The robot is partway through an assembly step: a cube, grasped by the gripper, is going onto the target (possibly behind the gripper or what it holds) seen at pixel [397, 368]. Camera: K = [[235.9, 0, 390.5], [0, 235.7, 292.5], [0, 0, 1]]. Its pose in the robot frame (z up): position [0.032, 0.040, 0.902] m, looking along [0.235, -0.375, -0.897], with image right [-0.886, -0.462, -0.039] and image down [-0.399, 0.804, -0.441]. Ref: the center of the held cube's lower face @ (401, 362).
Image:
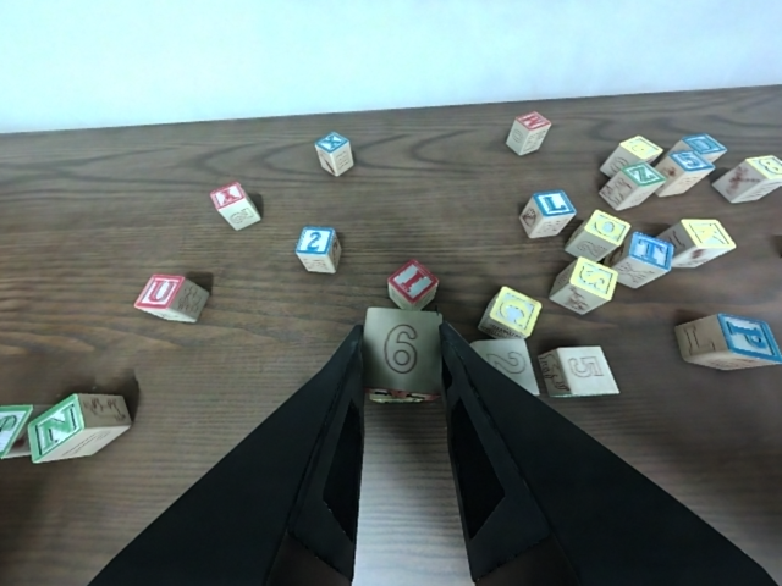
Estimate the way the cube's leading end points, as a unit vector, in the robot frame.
[-0.01, 0.02, -1.00]
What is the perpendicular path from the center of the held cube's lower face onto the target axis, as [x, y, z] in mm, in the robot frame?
[2.1, 0.8, 0.0]
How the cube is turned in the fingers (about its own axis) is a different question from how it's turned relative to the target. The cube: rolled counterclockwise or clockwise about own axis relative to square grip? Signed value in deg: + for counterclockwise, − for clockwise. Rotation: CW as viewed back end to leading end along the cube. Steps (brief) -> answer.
Across its leading end, its midline runs from (370, 359) to (432, 365)
Square in the fingers, that would run from (370, 364) to (432, 361)
So it's rolled about 8° clockwise
Answer: -8
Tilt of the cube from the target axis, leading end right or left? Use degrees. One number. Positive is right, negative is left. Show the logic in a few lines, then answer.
Leading end at (401, 362)
20 mm back along its center line: (401, 353)
If it were straight, that would be at (401, 354)
The difference has a component of 0.0 px right
At about 2.51 px/mm, that's 0.0 / 2.51 = 0.0 mm
Its back end leans asin(0.0 / 20) = 0° that way
Answer: 0
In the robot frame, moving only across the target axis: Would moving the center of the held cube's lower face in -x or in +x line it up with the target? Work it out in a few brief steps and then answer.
Move right ≈ -2.3 mm, along [-0.89, -0.46, 0.00]
Move down in the image ≈ -0.3 mm, along [-0.46, 0.89, 0.00]
x: -2.3 × -0.89 + -0.3 × -0.46 = 2.2 mm
Answer: +x
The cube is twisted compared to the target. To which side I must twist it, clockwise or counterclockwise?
Counterclockwise
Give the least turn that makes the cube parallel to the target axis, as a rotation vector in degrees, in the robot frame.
[-1, -1, 0]
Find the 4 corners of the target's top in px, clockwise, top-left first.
(371, 342), (421, 341), (425, 398), (370, 399)
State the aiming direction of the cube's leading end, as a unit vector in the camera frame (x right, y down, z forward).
[0.04, 0.46, 0.89]
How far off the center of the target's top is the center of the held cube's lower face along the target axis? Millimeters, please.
Can't tell exactly when looking along the axis: roughly 17 to 32 mm. A look from the side would settle it.
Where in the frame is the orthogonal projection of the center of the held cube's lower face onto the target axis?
(396, 362)
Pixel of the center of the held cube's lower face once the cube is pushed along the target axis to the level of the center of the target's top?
(401, 369)
